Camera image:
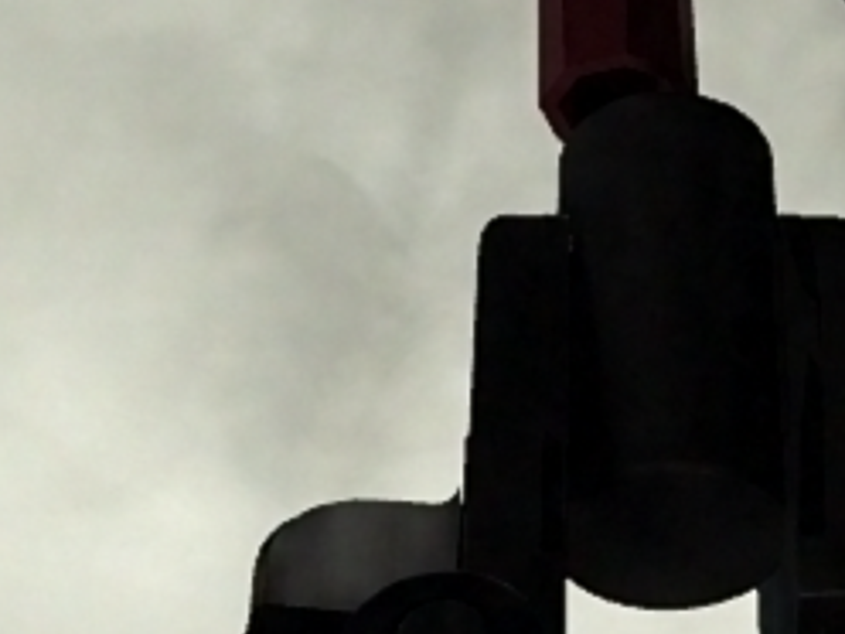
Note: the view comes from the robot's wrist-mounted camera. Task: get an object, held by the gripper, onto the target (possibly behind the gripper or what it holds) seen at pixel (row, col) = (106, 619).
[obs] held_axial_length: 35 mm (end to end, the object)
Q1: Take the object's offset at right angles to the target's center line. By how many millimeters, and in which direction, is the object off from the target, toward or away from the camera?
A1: 2 mm away from the camera
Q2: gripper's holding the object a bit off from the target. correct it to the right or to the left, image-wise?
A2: to the left
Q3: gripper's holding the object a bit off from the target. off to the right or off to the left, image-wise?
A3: to the right
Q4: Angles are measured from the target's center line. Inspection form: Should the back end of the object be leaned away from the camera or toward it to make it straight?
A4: The back end should be leaned 6° away from the camera.
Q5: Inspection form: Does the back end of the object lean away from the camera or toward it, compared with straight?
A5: The back end leans 6° toward the camera.
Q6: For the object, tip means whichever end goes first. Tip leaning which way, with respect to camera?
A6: Away from the camera.
